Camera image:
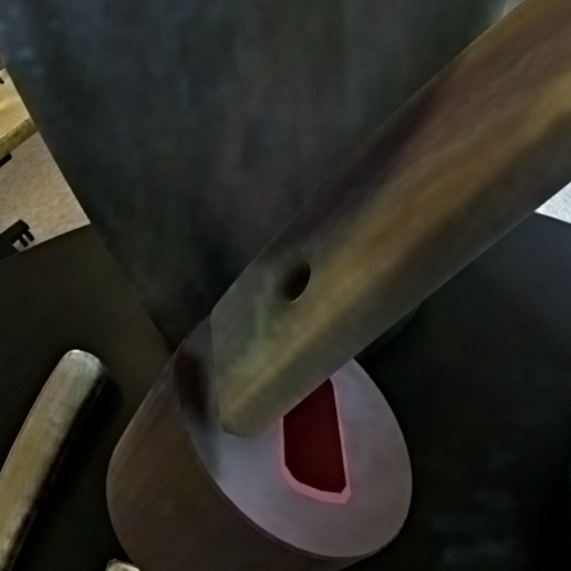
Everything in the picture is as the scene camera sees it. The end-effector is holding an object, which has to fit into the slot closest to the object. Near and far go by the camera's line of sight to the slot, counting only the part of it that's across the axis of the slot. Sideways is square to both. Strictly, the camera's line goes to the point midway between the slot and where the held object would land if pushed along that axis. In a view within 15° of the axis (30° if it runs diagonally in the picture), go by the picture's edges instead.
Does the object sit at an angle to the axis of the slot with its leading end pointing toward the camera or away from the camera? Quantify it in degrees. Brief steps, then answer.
If it were straight, the object would be seen about 48° from end-on
It's seen about 48° from end-on
Its rear end leans 48 - 48 = 0°
Answer: 0 degrees

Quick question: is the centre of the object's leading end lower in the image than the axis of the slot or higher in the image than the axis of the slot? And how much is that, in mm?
higher, 14.8 mm

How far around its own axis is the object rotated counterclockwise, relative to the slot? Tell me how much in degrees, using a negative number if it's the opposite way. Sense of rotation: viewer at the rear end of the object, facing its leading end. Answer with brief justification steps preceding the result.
Across its leading end, its midline runs from (210, 368) to (246, 378)
Matched to the slot, that would run from (210, 365) to (246, 381)
So it's rolled about 10° counterclockwise
Answer: 10

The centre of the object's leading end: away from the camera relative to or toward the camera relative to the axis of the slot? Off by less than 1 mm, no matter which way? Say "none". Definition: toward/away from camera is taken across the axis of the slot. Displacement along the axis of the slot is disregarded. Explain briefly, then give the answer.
Leading end at (228, 373), slot at (311, 417)
Gap along the axis ≈ 5.2 mm
Pushed straight in, it lands at (212, 392)
Its miss has a component of 53.6 px toward the camera
Scale that way ≈ 3.9 px/mm
Offset = 53.6 / 3.9 = 13.7 mm
Answer: toward

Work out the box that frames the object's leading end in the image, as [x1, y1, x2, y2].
[206, 315, 254, 442]

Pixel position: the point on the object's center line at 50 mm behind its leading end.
(488, 109)

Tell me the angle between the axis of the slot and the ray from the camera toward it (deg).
52 degrees

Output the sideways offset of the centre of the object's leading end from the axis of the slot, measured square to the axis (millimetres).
20.2 mm
